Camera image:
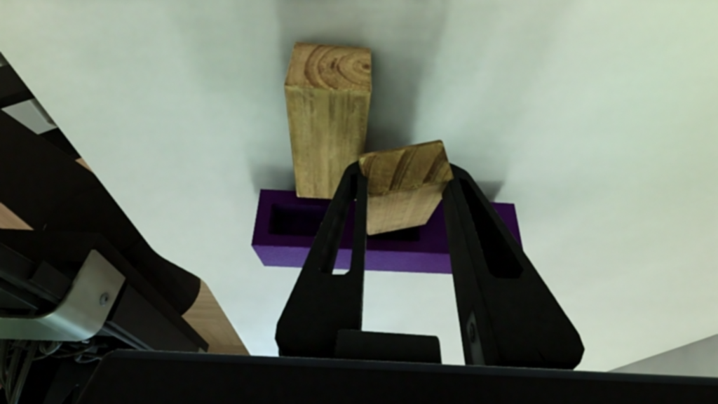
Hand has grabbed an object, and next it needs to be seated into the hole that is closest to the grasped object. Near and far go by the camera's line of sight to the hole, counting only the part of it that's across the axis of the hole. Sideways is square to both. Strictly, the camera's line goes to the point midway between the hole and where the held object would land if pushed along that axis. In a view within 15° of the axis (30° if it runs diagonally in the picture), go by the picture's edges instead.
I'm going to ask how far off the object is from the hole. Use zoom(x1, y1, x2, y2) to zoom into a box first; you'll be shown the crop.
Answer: zoom(330, 110, 500, 280)
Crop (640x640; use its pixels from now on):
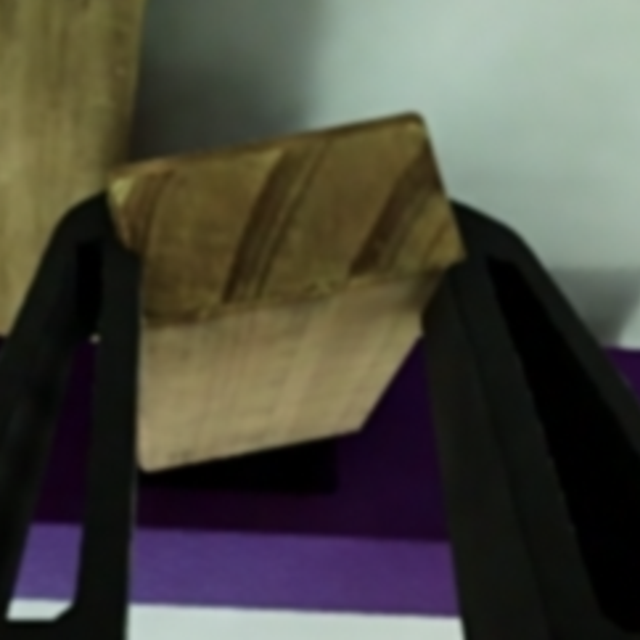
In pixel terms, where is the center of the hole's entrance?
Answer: (223, 431)
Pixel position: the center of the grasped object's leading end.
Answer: (238, 395)
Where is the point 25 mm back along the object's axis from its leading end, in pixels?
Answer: (253, 336)
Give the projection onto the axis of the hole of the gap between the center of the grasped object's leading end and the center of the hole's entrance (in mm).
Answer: 5.4
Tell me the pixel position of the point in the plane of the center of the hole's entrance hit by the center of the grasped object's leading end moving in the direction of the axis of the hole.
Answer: (231, 411)
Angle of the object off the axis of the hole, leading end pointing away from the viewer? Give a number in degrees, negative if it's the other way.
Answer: 10
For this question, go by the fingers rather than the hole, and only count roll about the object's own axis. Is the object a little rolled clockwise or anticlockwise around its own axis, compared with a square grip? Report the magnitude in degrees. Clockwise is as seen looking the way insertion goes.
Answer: 13 deg anticlockwise
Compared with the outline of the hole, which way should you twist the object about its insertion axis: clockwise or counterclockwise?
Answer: Twist it clockwise.
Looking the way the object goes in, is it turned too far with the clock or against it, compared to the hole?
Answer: Against it
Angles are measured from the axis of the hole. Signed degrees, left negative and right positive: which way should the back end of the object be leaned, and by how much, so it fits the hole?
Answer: +2°
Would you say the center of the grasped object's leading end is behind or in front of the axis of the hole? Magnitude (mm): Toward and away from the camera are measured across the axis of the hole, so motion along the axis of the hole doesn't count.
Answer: 3.1 mm behind
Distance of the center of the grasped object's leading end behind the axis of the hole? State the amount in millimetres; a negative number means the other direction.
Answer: 3.1
